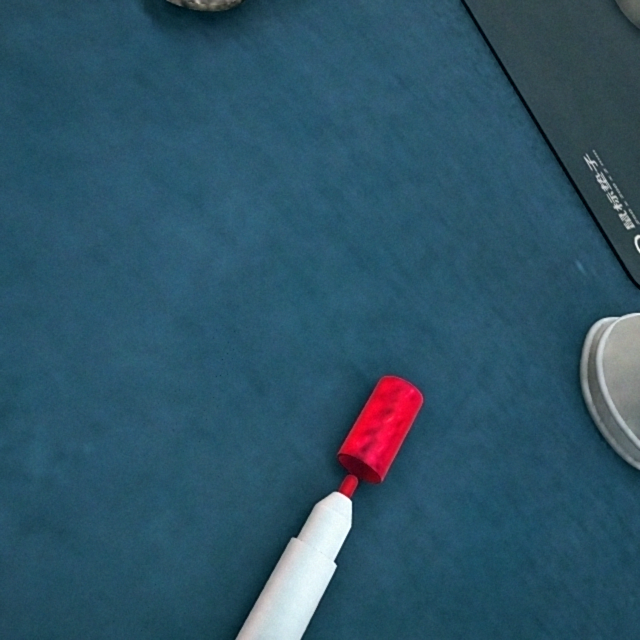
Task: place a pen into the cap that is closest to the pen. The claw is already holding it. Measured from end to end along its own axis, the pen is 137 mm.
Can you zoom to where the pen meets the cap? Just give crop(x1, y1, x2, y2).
crop(300, 440, 440, 580)
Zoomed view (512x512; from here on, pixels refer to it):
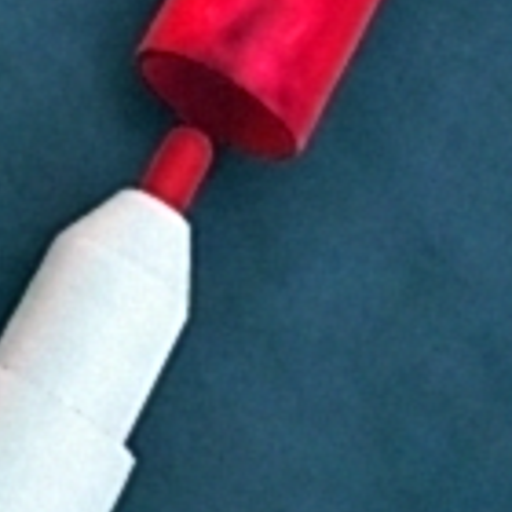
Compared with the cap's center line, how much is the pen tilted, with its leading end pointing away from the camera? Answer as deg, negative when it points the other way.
-1
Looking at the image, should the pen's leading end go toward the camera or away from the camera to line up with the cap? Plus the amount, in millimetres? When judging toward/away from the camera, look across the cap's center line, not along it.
0.4 mm away
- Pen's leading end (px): (196, 133)
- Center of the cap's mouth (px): (214, 107)
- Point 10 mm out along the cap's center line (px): (156, 213)
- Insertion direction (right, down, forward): [0.50, -0.71, 0.50]
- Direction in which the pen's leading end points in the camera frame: [0.49, -0.72, 0.49]
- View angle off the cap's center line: 72 degrees
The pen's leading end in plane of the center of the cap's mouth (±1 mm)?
No
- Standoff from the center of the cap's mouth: 2.8 mm
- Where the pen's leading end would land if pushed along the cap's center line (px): (212, 104)
